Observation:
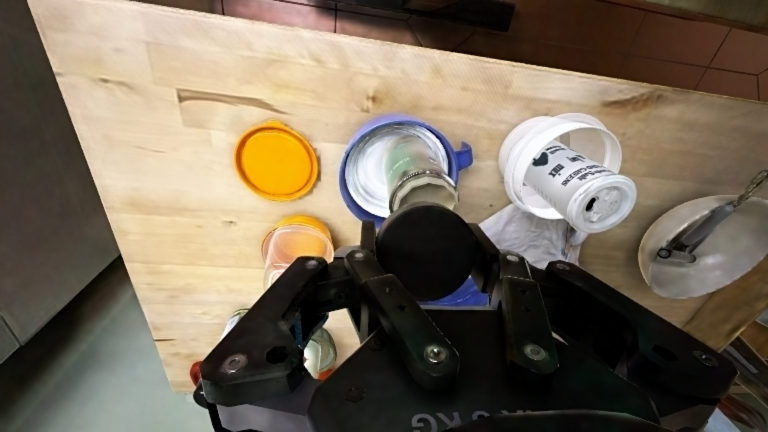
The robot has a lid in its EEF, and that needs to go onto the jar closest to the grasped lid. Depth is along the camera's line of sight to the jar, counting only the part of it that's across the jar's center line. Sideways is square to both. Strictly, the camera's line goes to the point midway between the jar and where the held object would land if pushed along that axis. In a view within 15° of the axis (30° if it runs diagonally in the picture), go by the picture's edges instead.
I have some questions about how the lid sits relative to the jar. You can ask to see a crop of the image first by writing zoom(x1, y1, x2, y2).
zoom(310, 110, 510, 310)
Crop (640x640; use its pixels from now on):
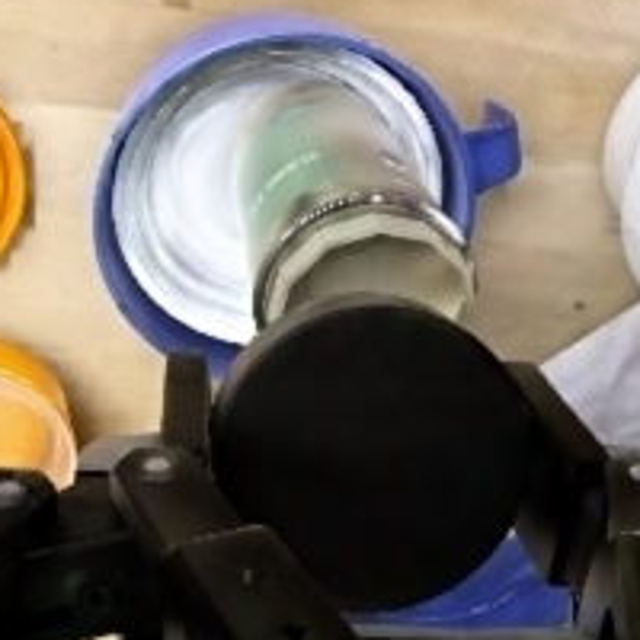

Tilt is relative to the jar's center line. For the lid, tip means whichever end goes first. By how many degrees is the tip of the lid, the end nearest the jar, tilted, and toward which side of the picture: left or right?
6° to the left

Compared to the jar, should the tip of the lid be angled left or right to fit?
Right.

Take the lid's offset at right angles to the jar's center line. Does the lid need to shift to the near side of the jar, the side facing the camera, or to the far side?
far

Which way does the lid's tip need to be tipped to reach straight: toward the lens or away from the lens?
Toward the lens, by 19°.

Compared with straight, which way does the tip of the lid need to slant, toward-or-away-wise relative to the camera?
Toward the camera

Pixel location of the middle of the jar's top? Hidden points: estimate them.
(375, 323)

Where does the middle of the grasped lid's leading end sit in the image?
(358, 441)

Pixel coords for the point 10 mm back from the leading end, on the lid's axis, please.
(370, 460)

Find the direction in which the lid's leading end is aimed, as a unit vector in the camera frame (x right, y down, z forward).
[-0.06, -0.19, 0.98]

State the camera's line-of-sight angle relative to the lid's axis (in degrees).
20°

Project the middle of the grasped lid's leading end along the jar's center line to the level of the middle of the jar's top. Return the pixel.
(316, 307)
